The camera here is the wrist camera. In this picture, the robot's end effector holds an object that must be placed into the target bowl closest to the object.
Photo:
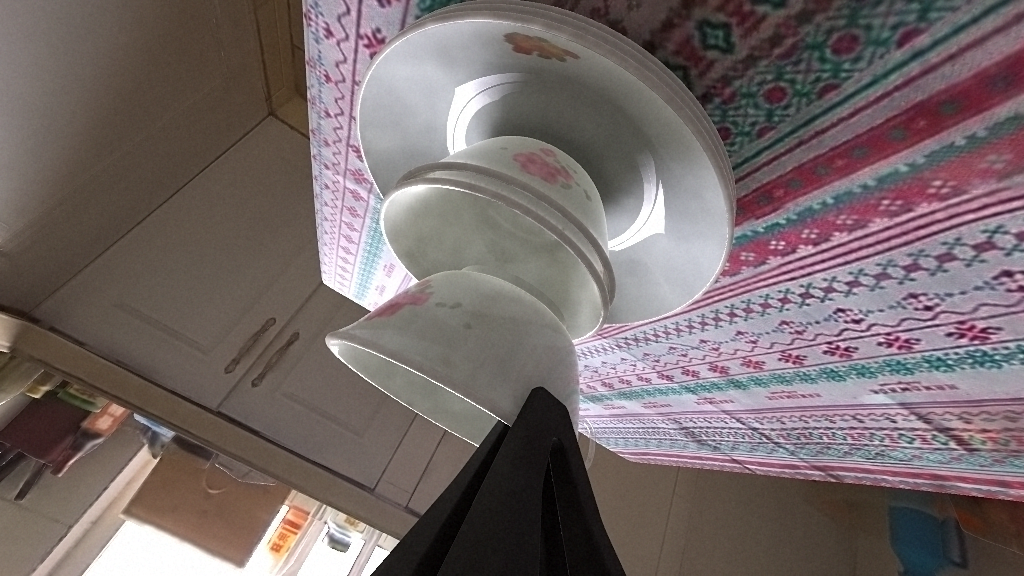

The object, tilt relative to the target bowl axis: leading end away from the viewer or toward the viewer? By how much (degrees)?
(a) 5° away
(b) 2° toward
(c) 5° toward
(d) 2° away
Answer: b
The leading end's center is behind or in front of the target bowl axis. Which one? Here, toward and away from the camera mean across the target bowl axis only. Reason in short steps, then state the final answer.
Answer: Leading end at [510, 304], target bowl at [486, 278]
Gap along the axis ≈ 4.1 mm
Pushed straight in, it lands at [514, 297]
Its miss has a component of 4.6 px away from the viewer
Scale that way ≈ 1.02 px/mm
Offset = 4.6 / 1.02 = 4.5 mm
Final answer: behind
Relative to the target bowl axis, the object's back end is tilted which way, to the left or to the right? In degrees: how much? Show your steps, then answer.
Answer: Leading end at [510, 304]
50 mm back along its center line: [453, 406]
If it were straight, that would be at [459, 408]
The difference has a component of 5.5 px to the left
At about 2.56 px/mm, that's 5.5 / 2.56 = 2.1 mm
Its back end leans asin(2.1 / 50) = 2° that way, so its leading end points to the right
Final answer: 2° left
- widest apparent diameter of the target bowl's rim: 237 px
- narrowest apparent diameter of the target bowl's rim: 113 px
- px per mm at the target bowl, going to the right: 2.3
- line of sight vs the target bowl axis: 62°
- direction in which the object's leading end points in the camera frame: [0.44, -0.78, 0.45]
